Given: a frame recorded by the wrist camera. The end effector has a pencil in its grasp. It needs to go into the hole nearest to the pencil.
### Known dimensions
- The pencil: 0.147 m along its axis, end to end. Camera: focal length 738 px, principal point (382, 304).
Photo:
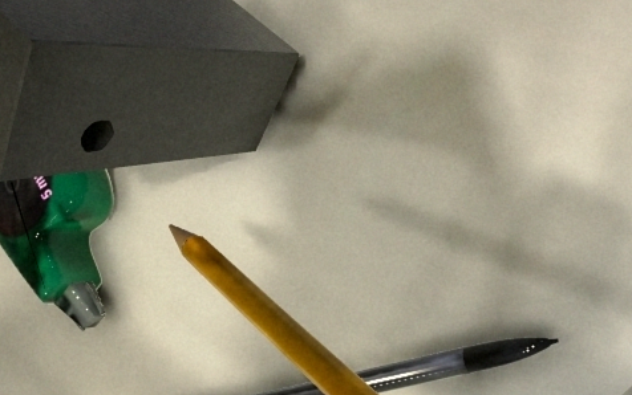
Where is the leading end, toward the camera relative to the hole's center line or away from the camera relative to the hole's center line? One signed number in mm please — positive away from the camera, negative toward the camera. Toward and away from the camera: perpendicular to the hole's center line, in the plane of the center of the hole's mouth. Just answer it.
10.6
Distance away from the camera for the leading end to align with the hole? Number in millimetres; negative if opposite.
-10.6
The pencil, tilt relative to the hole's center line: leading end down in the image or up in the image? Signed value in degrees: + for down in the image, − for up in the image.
0.6
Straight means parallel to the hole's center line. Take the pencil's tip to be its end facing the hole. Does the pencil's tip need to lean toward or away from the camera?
It needs to lean toward the camera.
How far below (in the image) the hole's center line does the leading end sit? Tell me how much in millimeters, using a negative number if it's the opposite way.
4.0
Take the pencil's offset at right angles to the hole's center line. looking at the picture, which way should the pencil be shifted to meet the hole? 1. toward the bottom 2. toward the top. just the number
2
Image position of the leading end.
(169, 225)
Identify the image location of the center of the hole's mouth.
(97, 136)
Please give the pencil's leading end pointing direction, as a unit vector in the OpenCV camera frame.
[-0.62, -0.48, 0.62]
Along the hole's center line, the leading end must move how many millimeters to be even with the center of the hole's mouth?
27.6 mm
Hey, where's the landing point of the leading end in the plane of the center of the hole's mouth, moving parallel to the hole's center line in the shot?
(105, 164)
